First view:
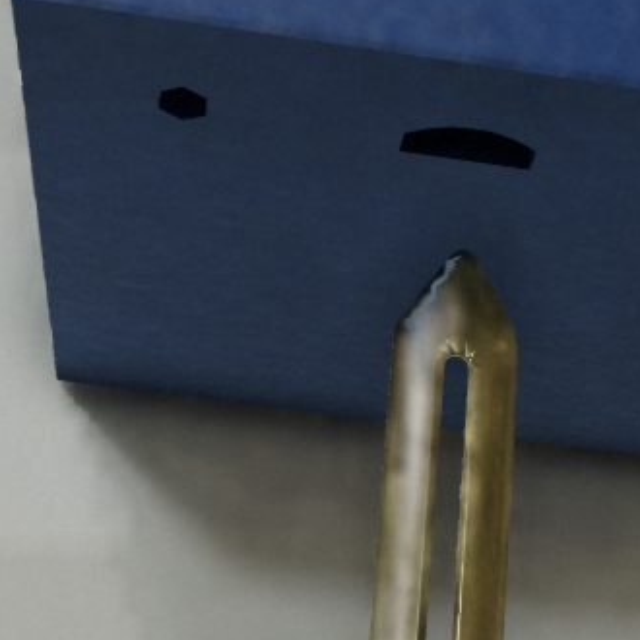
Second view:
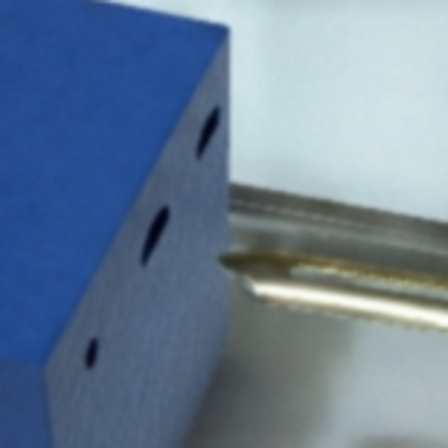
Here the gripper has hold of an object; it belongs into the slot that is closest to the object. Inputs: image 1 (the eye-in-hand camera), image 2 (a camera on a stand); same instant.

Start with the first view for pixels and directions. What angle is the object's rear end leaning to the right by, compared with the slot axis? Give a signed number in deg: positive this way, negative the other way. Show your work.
Leading end at (464, 251)
30 mm back along its center line: (437, 609)
If it were straight, that would be at (436, 610)
The difference has a component of 0.8 px to the right
At about 13.69 px/mm, that's 0.8 / 13.69 = 0.1 mm
Its rear end leans asin(0.1 / 30) = 0° that way
=> 0
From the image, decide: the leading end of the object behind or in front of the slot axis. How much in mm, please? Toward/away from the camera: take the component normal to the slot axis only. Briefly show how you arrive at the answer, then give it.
The first view: leading end at (464, 251), slot at (469, 145)
The second view: leading end at (217, 258), slot at (154, 232)
Let g be the gap along the axis, d the offset away from the first view's camera, and s the offset to the right in the first view
s ≈ 0.3 mm
In the first view it looks 8.0 mm out along the axis: 0.82 g + 0.57 d = 8.0
In the second view it looks 1.6 mm across the axis (down is positive): 0.66 d - 0.75 s = 1.6
Solving: g = 7.8 mm, d = 2.8 mm
=> 2.8 mm behind
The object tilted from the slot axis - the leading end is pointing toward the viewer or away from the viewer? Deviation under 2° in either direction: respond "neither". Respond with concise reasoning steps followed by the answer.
If it were straight, the object would be seen about 58° from end-on
It's seen about 58° from end-on
Its rear end leans 58 - 58 = 0°
=> neither
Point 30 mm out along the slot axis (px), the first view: (441, 497)
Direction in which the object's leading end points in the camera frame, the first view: [0.07, -0.95, 0.31]
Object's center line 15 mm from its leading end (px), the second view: (334, 282)
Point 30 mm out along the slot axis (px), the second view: (392, 281)
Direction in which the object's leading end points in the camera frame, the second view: [-0.98, -0.20, 0.03]
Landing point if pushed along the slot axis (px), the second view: (157, 246)
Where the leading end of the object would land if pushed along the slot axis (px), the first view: (471, 166)
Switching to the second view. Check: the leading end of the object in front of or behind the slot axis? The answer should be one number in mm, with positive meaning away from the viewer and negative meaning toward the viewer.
2.3
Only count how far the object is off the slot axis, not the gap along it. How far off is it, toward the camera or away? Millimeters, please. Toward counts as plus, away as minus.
-2.3 mm
